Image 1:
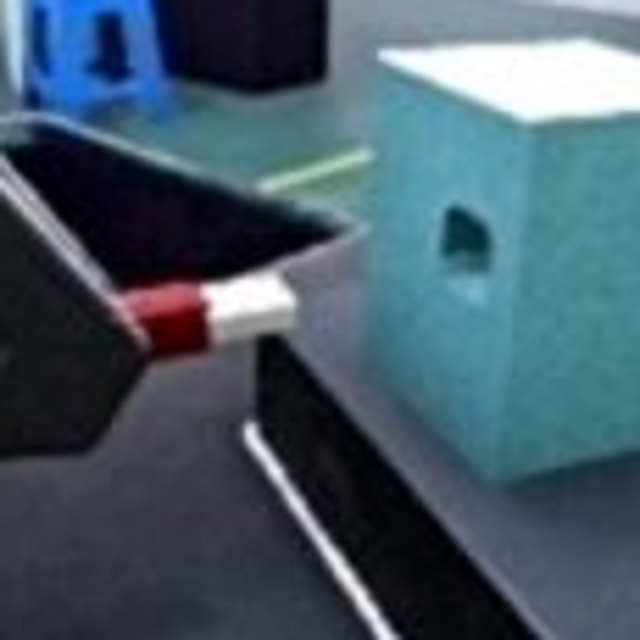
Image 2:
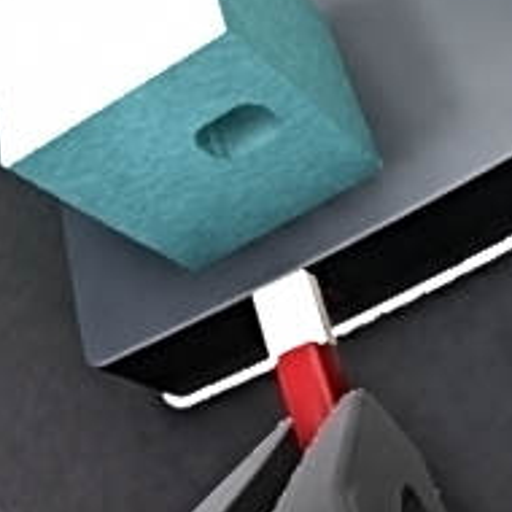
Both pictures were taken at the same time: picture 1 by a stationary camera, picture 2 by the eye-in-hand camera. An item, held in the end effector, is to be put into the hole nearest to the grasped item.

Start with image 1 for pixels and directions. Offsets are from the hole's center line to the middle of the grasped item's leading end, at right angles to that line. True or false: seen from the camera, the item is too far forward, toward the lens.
False
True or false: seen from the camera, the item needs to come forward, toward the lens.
True
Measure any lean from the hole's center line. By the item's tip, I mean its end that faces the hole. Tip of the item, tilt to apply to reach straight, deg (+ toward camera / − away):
-3°
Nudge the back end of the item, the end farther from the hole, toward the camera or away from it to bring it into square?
Toward the camera
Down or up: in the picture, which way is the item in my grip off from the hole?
down
